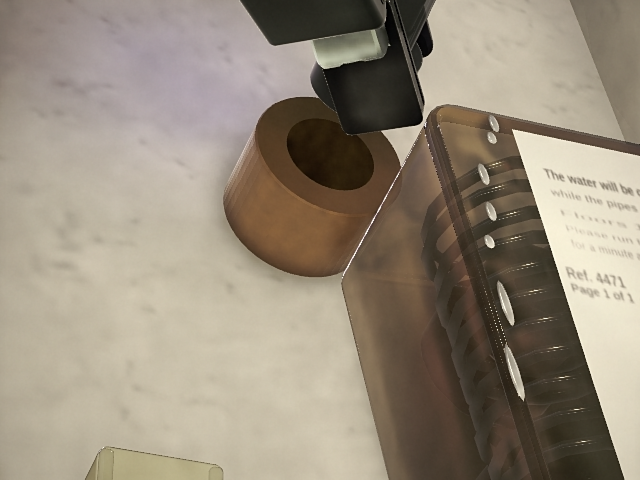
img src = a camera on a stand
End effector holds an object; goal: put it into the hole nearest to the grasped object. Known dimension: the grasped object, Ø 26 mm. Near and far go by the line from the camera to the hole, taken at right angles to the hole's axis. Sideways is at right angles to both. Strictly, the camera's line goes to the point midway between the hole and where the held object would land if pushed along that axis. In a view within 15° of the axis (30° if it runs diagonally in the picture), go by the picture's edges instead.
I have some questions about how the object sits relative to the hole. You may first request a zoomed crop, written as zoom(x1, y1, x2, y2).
zoom(190, 0, 480, 290)
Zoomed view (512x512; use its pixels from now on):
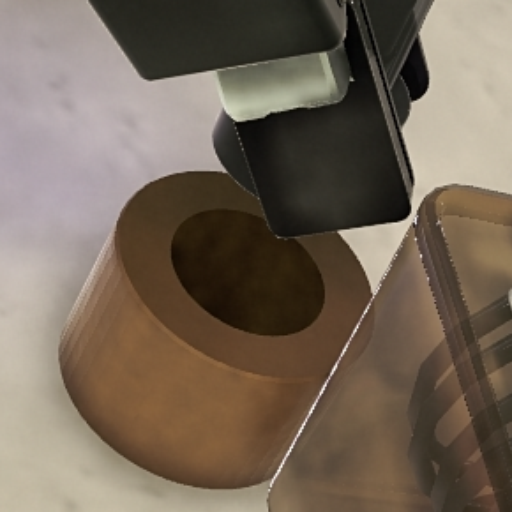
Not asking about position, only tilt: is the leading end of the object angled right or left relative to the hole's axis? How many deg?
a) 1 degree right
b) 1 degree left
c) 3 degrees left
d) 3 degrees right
d
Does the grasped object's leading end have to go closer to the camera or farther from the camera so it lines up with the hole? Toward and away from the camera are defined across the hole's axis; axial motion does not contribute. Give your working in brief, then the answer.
Leading end at [289, 162], hole at [248, 271]
Gap along the axis ≈ 24.1 mm
Pushed straight in, it lands at [230, 267]
Its miss has a component of 5.4 px closer to the camera
Scale that way ≈ 4.16 px/mm
Offset = 5.4 / 4.16 = 1.3 mm
Answer: Farther
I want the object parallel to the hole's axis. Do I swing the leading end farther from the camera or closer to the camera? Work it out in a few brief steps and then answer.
Leading end at [289, 162]
30 mm back along its center line: [366, 4]
If it were straight, that would be at [370, 17]
The difference has a component of 10.0 px farther from the camera
At about 4.02 px/mm, that's 10.0 / 4.02 = 2.5 mm
Its top leans asin(2.5 / 30) = 5° that way, so its leading end points closer to the camera
Answer: Farther
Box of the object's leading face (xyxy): [210, 106, 367, 220]
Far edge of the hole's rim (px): [274, 224]
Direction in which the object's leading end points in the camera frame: [-0.35, 0.69, 0.63]
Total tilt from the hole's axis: 5 degrees
